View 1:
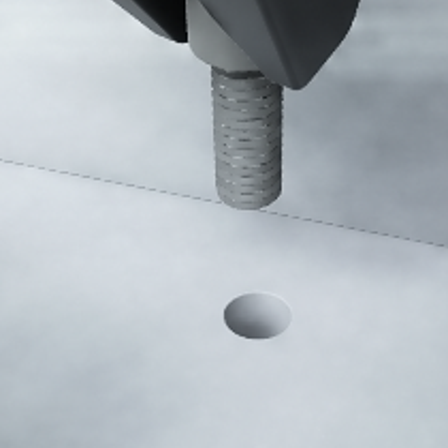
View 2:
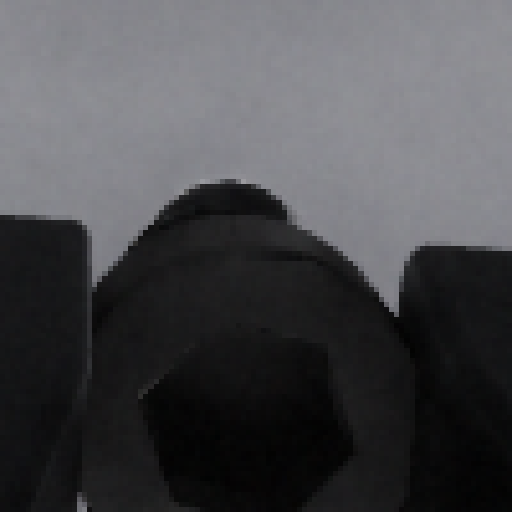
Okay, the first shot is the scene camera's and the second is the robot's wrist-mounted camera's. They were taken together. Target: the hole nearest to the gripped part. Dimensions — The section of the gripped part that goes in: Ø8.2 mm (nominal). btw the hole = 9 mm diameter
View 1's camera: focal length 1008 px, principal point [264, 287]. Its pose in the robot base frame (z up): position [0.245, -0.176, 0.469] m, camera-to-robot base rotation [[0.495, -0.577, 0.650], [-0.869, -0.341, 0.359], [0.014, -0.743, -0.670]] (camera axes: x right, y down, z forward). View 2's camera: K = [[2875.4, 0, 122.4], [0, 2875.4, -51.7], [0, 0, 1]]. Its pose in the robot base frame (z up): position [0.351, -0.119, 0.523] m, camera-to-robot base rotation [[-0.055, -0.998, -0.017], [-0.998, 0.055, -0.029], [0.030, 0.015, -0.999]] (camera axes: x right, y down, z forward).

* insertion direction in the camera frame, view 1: [-0.01, 0.74, 0.67]
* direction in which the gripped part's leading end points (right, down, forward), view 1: [0.00, 0.73, 0.68]
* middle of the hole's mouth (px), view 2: [227, 268]
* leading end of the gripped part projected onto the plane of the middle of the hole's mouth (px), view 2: [181, 245]
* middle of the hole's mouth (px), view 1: [257, 314]
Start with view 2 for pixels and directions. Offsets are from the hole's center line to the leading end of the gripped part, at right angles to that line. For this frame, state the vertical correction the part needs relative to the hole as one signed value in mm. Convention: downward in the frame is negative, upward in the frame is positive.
-1 mm
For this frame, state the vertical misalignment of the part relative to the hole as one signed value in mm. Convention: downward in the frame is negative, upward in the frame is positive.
+1 mm
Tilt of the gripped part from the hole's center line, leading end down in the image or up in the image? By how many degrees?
1° up
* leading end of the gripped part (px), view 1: [248, 189]
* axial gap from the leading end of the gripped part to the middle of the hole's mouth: 19 mm
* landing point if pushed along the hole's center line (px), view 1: [248, 303]
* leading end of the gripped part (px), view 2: [203, 296]
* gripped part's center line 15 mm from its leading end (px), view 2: [224, 356]
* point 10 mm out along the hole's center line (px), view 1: [258, 257]
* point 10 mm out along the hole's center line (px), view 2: [240, 294]
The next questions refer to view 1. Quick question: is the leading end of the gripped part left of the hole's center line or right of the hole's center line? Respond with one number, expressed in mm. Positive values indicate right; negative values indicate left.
-1
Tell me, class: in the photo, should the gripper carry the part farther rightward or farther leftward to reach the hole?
It should carry it farther rightward.
